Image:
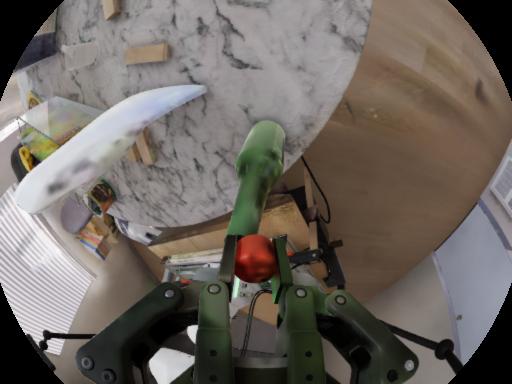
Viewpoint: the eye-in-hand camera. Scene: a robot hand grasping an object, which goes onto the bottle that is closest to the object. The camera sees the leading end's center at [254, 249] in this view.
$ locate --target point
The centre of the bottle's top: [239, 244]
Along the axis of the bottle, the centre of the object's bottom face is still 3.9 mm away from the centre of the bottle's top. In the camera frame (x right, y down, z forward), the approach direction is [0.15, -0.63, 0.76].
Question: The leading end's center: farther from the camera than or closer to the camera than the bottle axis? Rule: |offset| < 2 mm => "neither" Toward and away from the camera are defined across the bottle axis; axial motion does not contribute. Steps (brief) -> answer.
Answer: Leading end at [254, 249], bottle at [239, 244]
Gap along the axis ≈ 3.9 mm
Pushed straight on, it lands at [255, 244]
Its miss has a component of 3.2 px closer to the camera
Scale that way ≈ 0.83 px/mm
Offset = 3.2 / 0.83 = 3.9 mm
=> Closer

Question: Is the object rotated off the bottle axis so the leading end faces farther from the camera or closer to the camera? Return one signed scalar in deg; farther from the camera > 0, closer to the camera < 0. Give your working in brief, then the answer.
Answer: Leading end at [254, 249]
10 mm back along its center line: [255, 260]
If it were straight, that would be at [252, 263]
The difference has a component of 2.2 px closer to the camera
At about 0.79 px/mm, that's 2.2 / 0.79 = 2.8 mm
Its rear end leans asin(2.8 / 10) = 16° that way, so its leading end points farther from the camera
=> 16

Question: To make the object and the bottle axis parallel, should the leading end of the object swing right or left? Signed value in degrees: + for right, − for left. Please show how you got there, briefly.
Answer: Leading end at [254, 249]
10 mm back along its center line: [255, 260]
If it were straight, that would be at [252, 263]
The difference has a component of 2.0 px right
At about 1.69 px/mm, that's 2.0 / 1.69 = 1.2 mm
Its rear end leans asin(1.2 / 10) = 7° that way, so its leading end points left
=> 7

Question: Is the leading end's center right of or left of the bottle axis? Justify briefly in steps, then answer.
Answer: Leading end at [254, 249], bottle at [239, 244]
Gap along the axis ≈ 3.9 mm
Pushed straight on, it lands at [255, 244]
Its miss has a component of 15.9 px right
Scale that way ≈ 1.54 px/mm
Offset = 15.9 / 1.54 = 10.3 mm
=> Right

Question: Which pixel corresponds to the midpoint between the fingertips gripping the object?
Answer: [254, 247]

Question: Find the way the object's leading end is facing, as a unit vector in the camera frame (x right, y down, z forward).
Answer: [-0.02, -0.42, 0.91]

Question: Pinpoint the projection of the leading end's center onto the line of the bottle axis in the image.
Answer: [238, 249]
